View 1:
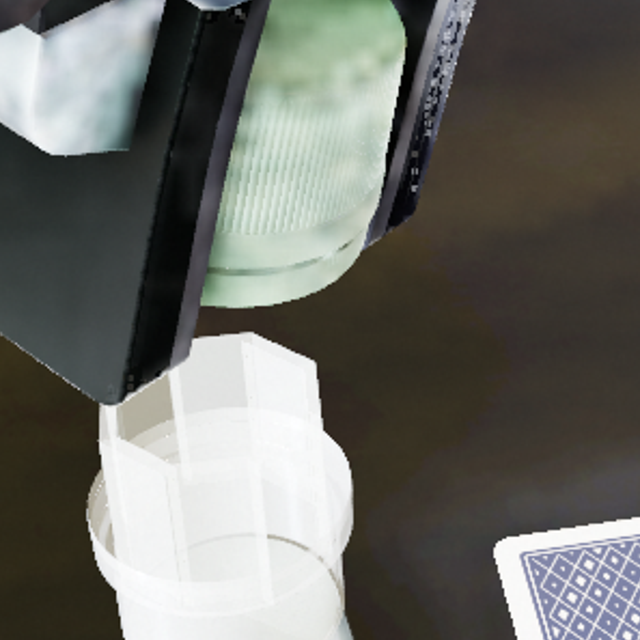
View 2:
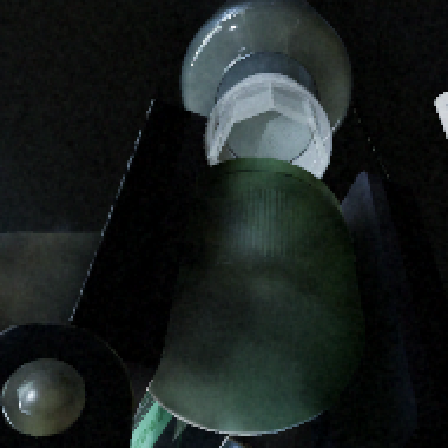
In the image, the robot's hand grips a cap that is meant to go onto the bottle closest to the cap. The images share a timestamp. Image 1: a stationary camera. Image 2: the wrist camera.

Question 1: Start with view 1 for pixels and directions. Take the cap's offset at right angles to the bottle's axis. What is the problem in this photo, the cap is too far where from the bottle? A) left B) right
B

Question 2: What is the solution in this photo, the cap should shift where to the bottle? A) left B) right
A

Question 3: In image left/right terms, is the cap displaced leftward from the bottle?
No

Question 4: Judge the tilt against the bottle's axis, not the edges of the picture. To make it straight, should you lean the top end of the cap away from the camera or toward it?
away

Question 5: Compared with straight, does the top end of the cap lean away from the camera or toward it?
toward

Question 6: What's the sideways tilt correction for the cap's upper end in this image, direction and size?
Left, 12°

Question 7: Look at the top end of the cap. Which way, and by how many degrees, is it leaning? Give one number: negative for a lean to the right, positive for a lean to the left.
-12°

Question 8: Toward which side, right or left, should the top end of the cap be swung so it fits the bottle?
left

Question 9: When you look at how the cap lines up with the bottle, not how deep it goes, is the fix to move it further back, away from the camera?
Yes
